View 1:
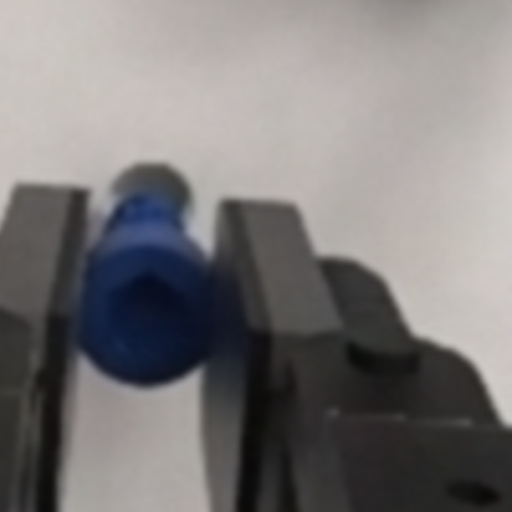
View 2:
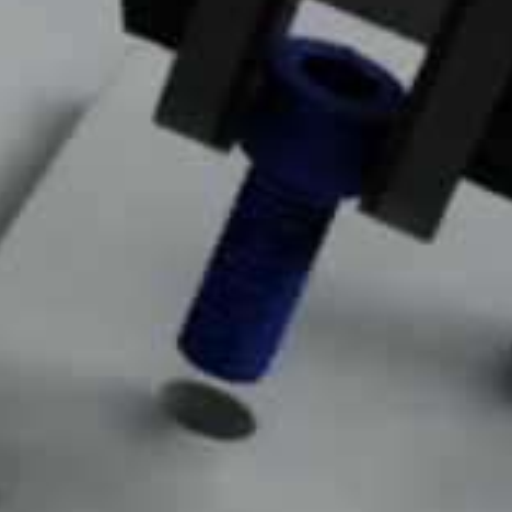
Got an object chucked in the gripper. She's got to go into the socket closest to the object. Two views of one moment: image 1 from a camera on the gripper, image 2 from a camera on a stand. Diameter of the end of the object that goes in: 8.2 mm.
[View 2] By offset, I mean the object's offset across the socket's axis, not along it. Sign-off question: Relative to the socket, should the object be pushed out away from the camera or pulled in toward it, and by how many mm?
Out away from the camera, 2 mm

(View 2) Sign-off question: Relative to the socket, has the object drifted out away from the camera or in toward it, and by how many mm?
In toward the camera, 2 mm
